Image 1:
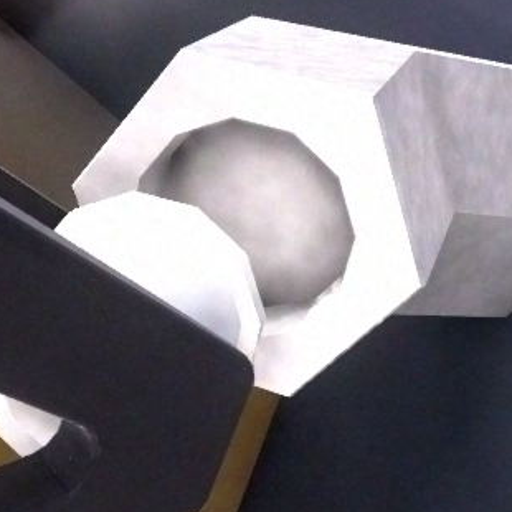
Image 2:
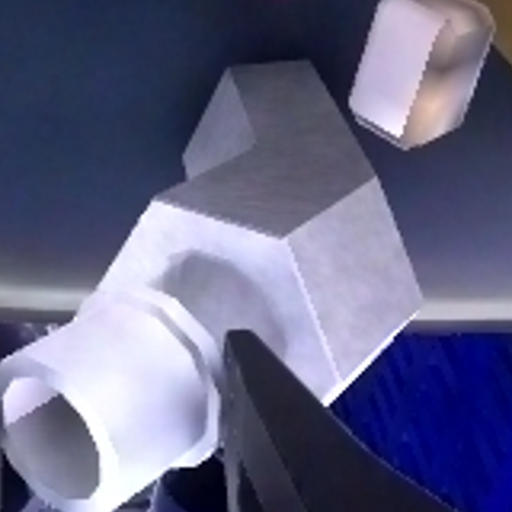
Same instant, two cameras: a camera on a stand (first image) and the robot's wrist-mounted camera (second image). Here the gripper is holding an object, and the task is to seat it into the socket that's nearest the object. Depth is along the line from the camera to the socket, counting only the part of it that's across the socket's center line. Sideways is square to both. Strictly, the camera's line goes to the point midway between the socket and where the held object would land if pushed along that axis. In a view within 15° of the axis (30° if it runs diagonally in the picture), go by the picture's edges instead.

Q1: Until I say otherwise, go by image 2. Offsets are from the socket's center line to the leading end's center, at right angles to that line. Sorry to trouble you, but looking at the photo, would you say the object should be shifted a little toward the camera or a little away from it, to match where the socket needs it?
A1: away

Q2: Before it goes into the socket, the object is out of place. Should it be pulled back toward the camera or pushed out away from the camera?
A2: Pushed out

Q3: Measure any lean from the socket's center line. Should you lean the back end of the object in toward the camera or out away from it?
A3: toward

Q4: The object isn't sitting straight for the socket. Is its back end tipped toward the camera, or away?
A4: Away
